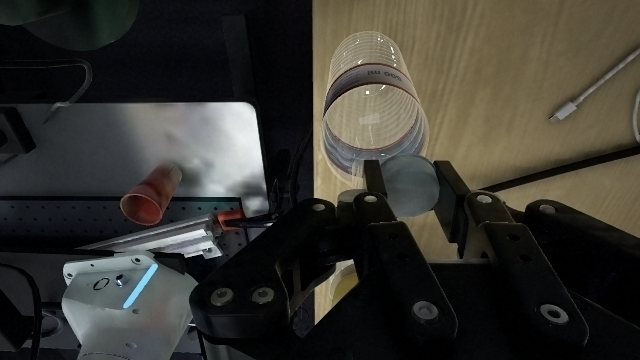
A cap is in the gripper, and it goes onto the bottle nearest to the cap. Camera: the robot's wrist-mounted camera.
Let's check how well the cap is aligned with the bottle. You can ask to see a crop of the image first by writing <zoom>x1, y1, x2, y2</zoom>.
<zoom>300, 120, 490, 310</zoom>
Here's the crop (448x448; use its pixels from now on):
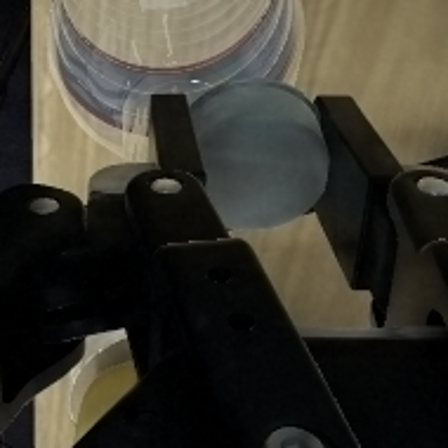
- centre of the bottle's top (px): (184,154)
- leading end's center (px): (247,141)
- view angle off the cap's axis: 35.3°
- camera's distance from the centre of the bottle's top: 17.6 cm
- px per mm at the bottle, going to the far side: 4.0
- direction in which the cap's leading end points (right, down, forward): [0.05, -0.56, 0.83]
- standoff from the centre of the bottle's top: 2 mm
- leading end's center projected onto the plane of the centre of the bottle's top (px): (246,134)

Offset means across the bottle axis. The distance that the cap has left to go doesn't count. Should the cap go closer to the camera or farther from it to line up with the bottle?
Farther

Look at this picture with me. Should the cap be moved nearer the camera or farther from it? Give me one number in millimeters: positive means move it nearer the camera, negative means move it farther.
-3 mm

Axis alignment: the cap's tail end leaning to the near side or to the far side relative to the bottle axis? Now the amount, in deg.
near side, 0.6°

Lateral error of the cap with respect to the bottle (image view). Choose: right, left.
Right

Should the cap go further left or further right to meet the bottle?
left

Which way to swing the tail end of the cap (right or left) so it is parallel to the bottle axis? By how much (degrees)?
left, 1.3°

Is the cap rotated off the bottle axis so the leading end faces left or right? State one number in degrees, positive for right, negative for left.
-1.3
